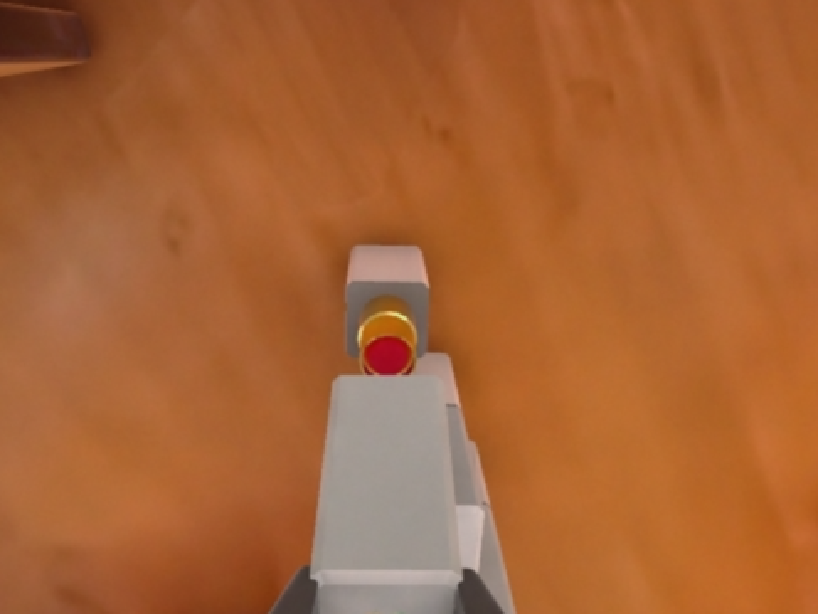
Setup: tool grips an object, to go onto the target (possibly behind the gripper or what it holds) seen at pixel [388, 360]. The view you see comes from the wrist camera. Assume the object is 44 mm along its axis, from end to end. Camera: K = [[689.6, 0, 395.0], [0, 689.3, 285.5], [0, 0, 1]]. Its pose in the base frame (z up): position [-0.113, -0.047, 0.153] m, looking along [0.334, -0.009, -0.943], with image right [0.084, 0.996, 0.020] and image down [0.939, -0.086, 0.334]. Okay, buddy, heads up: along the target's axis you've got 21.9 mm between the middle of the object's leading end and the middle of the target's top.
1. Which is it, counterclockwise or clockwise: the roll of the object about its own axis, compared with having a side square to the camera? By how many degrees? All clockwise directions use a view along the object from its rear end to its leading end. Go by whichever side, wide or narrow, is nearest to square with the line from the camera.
0°
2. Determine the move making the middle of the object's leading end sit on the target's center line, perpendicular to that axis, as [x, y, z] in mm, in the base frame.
[-1.9, 0.4, 0.0]
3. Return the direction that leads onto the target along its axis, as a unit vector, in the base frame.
[0.00, 0.00, -1.00]
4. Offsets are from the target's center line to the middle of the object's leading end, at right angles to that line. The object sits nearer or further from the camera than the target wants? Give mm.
Further, 1.9 mm.
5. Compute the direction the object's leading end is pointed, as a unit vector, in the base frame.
[-0.21, 0.04, -0.98]
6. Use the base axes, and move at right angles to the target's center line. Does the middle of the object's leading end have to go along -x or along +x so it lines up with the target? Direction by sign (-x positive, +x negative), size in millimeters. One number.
+1.9
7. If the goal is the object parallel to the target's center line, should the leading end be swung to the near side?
no
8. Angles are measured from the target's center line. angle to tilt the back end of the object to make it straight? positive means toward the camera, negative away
+12°
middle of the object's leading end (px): (388, 417)
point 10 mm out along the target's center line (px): (388, 380)
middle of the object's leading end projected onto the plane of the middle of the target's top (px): (387, 368)
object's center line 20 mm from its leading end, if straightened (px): (389, 477)
